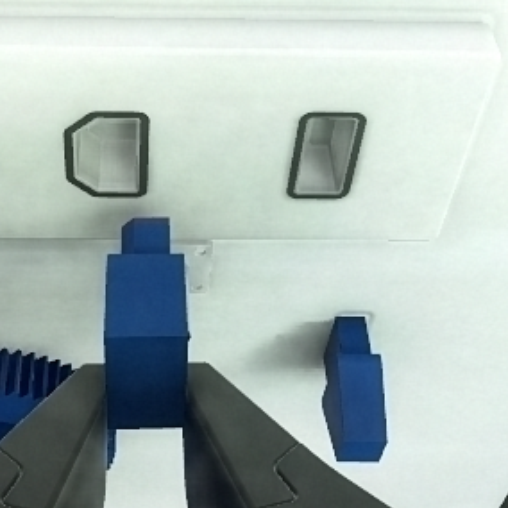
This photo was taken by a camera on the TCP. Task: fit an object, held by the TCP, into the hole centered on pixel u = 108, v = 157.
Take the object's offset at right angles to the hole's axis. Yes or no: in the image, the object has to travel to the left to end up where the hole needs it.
Yes

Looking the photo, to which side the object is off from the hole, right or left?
Right

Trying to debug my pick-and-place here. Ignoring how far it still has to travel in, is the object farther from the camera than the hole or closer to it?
Farther

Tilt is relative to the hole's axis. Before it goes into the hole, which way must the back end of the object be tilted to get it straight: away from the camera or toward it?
The back end must be tilted 10° away from the camera.
